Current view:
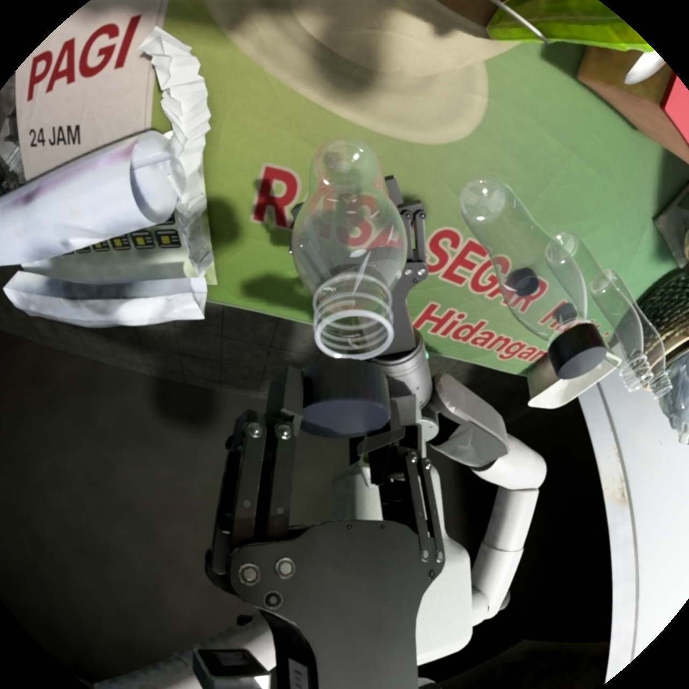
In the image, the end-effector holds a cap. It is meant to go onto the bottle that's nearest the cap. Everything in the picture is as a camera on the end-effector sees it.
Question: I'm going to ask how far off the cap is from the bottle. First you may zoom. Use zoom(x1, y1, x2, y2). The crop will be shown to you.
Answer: zoom(260, 270, 470, 480)
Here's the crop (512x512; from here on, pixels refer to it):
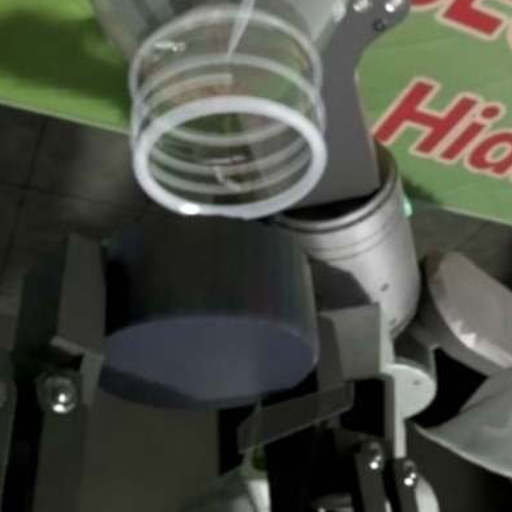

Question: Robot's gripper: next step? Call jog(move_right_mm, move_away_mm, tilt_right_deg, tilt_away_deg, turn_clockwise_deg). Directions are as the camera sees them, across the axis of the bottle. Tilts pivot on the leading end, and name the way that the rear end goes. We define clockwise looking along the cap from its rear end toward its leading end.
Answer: jog(6.1, -15.3, -1, 3, 0)

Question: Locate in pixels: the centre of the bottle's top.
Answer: (229, 169)

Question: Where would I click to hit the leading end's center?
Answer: (196, 279)

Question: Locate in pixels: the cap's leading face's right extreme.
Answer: (308, 274)

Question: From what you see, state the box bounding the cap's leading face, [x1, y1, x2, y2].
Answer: [85, 212, 308, 330]

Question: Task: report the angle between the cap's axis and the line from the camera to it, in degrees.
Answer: 59

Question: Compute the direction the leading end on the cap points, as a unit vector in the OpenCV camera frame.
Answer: [-0.03, -0.78, 0.63]

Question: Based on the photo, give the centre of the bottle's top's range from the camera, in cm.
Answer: 12.3 cm

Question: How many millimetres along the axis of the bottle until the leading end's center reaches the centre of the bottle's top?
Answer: 13 mm

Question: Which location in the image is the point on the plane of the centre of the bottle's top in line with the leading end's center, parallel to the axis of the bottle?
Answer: (196, 218)
